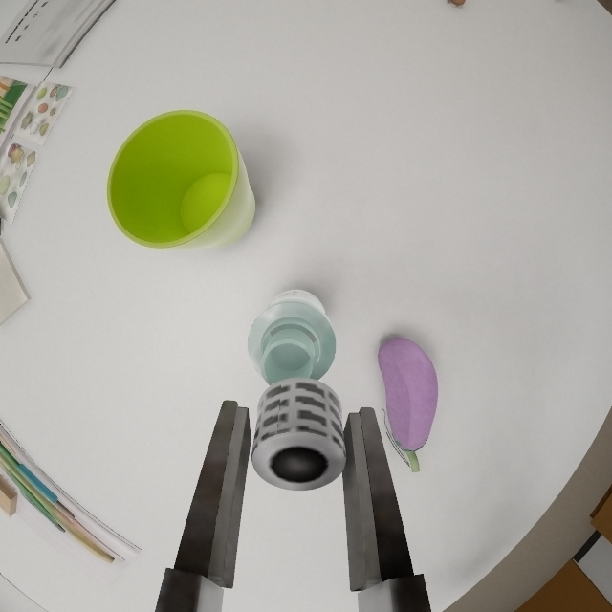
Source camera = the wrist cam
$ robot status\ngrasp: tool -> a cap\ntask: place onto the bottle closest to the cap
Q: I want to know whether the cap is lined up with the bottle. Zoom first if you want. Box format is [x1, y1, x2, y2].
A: [220, 310, 430, 520]
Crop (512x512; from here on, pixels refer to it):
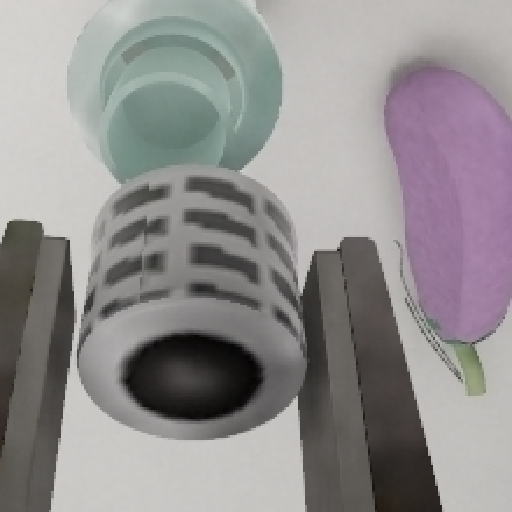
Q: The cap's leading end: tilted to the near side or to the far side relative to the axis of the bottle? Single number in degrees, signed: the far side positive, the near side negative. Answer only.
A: -14
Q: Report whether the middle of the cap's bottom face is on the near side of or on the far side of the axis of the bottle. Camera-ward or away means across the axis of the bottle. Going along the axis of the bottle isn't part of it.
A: far side
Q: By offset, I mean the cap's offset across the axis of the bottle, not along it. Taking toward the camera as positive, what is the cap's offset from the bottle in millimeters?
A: -10.9 mm
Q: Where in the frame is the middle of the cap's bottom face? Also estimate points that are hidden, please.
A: (193, 248)
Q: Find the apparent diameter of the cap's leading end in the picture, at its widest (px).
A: 205 px
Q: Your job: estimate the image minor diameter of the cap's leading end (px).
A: 156 px
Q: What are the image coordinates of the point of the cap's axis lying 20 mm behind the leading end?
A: (191, 358)
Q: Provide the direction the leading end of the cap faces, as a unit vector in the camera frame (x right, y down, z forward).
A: [0.00, -0.34, 0.94]
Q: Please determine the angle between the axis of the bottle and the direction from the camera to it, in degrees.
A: 18°
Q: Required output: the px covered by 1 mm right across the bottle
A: 6.9
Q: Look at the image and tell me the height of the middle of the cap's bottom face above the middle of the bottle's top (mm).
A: 13.5 mm
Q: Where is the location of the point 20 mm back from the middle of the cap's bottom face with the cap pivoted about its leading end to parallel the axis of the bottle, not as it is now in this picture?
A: (192, 326)
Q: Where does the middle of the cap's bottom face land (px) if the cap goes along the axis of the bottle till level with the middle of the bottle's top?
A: (194, 210)
